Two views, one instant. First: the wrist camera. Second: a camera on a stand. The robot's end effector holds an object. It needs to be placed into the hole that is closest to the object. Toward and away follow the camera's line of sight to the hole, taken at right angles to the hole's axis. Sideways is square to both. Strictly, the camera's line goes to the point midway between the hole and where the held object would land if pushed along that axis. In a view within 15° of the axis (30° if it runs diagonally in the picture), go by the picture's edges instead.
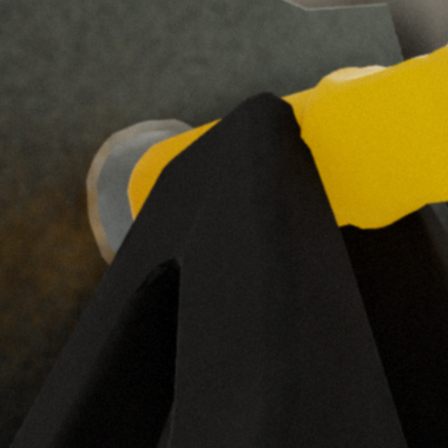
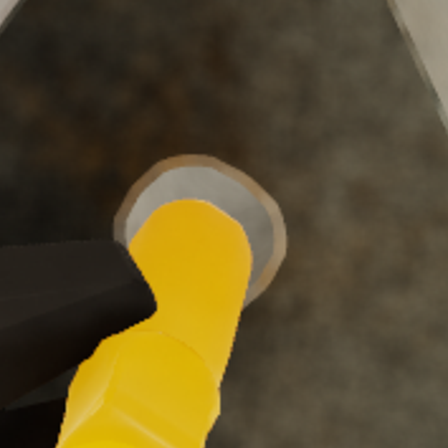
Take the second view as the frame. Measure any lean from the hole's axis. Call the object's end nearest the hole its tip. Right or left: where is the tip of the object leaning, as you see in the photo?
left
